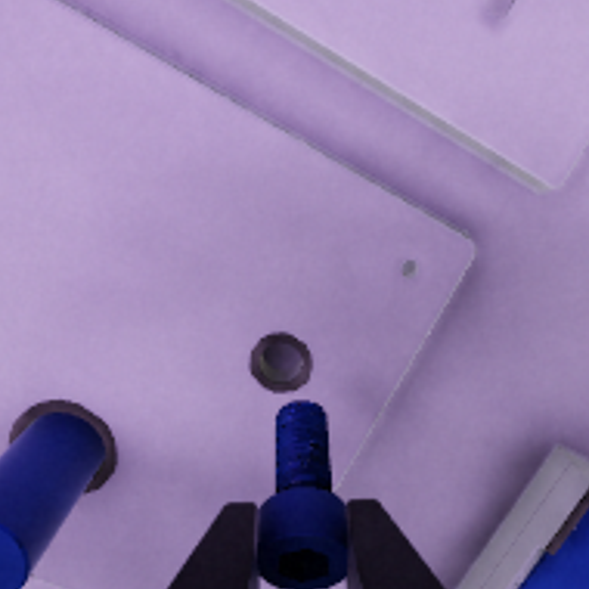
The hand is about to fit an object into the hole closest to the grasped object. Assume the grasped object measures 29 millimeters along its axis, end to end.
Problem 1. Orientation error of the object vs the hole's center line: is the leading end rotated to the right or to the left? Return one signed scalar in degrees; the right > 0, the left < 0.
0
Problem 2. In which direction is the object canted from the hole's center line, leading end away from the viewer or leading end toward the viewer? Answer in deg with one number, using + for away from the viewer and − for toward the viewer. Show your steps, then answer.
If it were straight, the object would be seen about 21° from end-on
It's seen about 43° from end-on
Its back end leans 43 - 21 = 22° away from the viewer, so its leading end points toward the viewer
Answer: -22
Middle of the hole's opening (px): (281, 363)
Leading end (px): (301, 416)
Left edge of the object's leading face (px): (275, 416)
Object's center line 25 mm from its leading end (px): (301, 544)
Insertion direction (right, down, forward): [-0.07, -0.36, 0.93]
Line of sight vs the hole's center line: 17 degrees
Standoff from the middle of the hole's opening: 30.4 mm
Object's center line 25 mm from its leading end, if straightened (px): (302, 489)
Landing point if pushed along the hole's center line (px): (300, 362)
